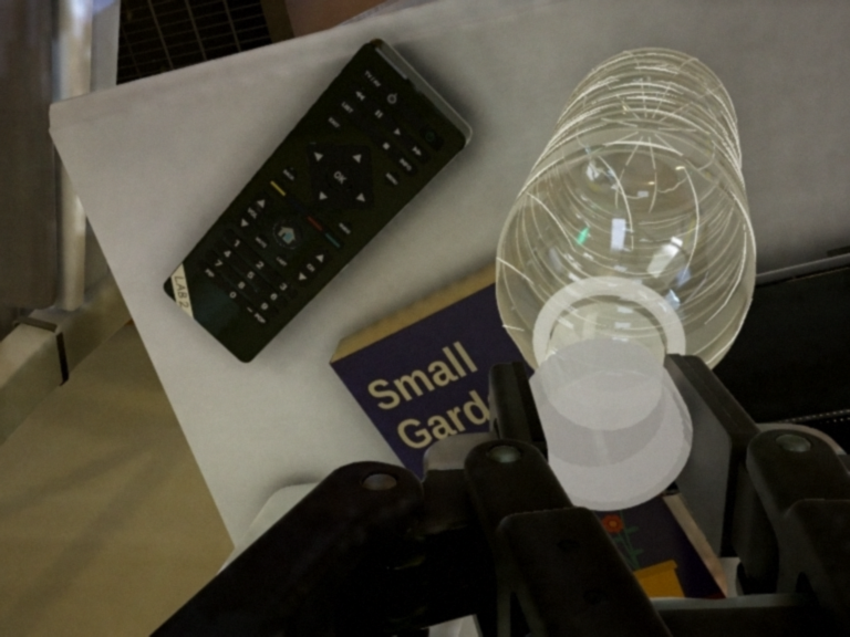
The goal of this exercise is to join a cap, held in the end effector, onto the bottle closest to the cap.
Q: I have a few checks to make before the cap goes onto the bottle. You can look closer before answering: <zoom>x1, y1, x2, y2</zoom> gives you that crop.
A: <zoom>450, 280, 680, 510</zoom>
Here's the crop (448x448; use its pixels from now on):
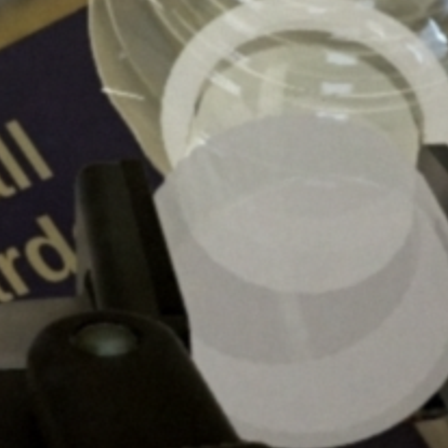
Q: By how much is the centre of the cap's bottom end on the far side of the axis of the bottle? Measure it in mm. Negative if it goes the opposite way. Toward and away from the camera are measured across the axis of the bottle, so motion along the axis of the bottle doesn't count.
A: -0.5
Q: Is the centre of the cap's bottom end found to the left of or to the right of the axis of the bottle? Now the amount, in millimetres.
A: Right, 0.3 mm
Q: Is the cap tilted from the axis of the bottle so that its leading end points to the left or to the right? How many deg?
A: Left, 15°
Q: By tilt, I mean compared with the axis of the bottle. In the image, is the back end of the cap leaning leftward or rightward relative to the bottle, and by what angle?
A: Rightward, 15°
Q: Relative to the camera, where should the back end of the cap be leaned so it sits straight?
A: Away from the camera
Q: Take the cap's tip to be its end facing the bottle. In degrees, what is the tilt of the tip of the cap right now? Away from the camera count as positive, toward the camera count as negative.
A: +8°
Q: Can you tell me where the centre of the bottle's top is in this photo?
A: [294, 196]
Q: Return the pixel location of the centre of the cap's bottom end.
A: [287, 250]
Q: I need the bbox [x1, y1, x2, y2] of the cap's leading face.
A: [137, 111, 439, 380]
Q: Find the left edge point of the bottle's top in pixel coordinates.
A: [177, 174]
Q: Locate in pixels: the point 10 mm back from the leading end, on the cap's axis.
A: [308, 300]
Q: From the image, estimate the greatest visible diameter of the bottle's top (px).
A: 240 px
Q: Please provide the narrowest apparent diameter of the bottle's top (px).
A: 198 px
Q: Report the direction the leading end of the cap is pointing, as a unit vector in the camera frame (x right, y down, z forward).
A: [0.00, -0.37, 0.93]
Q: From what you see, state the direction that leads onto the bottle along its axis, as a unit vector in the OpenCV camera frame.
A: [0.27, -0.46, 0.85]
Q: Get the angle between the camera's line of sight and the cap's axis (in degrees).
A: 29°
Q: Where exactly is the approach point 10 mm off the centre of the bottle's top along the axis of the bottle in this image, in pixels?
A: [284, 250]
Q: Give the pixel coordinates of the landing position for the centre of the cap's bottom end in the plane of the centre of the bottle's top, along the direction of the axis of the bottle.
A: [298, 193]
